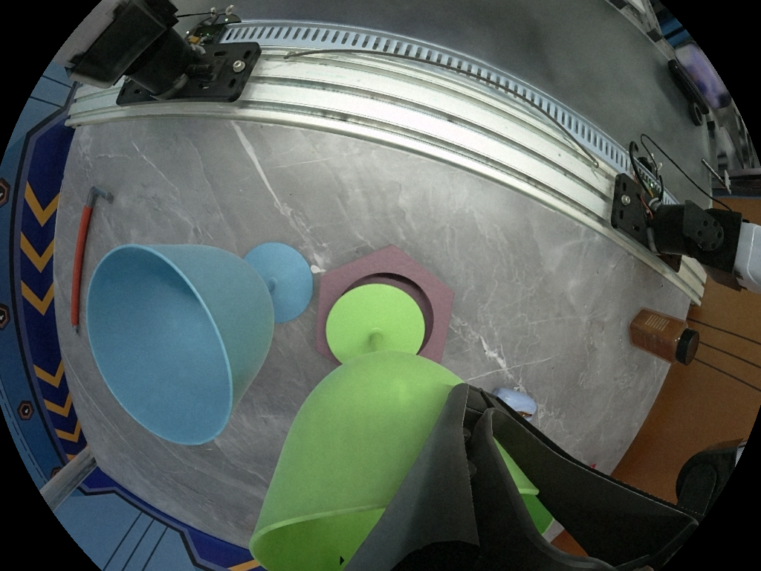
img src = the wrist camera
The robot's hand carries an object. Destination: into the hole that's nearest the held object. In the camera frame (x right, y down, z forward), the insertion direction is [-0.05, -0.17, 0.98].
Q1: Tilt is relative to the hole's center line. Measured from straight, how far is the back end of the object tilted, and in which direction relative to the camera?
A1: 4°, away from the camera

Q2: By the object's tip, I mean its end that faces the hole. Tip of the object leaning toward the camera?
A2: Yes

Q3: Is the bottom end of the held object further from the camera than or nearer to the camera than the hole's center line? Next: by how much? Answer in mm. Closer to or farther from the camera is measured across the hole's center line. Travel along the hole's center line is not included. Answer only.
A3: further, 4.1 mm

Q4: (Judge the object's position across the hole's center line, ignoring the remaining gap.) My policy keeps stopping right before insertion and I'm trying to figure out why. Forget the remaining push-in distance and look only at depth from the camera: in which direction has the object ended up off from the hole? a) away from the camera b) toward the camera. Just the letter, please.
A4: a
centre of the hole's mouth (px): (384, 322)
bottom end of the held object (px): (375, 331)
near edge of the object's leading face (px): (368, 283)
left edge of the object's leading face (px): (326, 338)
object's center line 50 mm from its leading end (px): (379, 365)
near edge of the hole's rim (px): (377, 272)
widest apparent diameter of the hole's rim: 100 px
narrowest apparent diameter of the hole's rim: 95 px
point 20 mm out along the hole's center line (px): (385, 331)
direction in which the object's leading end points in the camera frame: [-0.07, -0.24, 0.97]

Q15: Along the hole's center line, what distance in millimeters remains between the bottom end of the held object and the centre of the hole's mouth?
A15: Hard to tell at this size: about 0 to 14 mm. A closer look would help.
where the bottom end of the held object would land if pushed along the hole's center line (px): (375, 329)
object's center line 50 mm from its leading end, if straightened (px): (378, 360)
